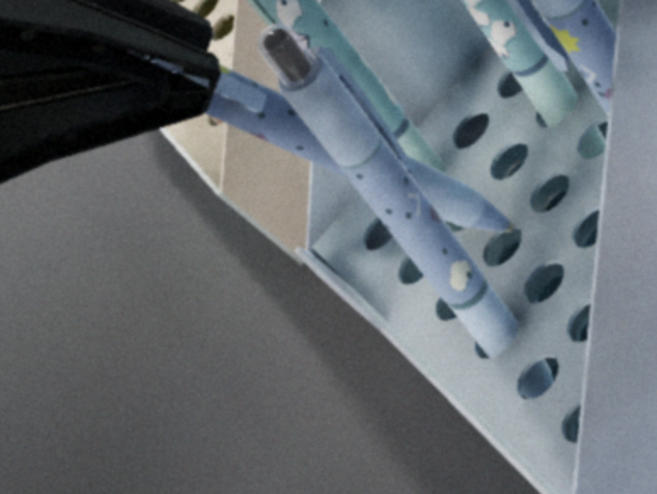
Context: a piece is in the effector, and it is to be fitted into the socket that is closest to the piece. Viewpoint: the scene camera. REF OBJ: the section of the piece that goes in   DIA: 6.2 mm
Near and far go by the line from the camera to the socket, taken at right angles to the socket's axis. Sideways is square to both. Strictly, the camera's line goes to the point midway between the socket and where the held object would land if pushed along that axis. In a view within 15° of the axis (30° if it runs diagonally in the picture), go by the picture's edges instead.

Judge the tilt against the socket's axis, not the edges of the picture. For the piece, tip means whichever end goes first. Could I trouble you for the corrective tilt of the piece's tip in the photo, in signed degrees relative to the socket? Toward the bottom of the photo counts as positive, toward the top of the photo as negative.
+13°
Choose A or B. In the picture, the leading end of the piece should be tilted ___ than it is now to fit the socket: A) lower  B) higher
A
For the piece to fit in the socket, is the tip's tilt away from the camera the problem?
Yes
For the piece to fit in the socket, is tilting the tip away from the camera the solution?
No
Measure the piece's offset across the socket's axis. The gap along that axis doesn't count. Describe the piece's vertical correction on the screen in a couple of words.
Move it down
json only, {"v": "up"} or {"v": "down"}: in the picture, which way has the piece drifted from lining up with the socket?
{"v": "up"}
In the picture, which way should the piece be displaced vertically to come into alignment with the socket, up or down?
Down
